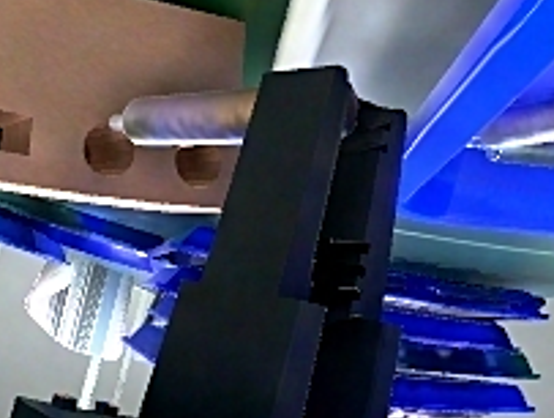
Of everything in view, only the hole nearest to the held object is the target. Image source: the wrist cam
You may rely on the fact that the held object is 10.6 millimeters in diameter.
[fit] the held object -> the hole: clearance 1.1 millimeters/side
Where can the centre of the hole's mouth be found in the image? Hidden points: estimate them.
[109, 149]
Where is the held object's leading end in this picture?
[113, 122]
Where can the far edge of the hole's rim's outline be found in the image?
[134, 144]
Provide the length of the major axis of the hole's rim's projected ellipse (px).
56 px
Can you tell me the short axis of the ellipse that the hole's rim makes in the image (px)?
51 px
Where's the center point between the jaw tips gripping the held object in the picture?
[337, 98]
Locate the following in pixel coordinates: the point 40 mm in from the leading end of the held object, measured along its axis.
[237, 116]
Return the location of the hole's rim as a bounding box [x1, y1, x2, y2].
[83, 122, 134, 176]
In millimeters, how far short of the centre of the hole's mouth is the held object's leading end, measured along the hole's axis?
0.5 mm
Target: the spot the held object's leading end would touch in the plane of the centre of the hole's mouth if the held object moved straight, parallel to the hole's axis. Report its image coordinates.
[113, 122]
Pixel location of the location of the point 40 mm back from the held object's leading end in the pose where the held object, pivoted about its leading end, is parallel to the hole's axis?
[192, 101]
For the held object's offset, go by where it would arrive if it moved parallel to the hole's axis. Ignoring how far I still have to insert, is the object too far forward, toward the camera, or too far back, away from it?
It's too far back.
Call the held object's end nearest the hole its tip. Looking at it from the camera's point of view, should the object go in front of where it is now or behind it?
front
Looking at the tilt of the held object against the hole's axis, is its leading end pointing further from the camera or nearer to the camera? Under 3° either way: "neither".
Nearer
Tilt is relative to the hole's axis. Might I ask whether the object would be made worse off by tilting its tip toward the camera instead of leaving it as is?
Yes
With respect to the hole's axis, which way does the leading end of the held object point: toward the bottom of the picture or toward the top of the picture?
Up
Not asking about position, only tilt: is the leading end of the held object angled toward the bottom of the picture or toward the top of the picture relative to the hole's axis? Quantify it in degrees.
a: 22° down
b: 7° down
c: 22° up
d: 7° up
d
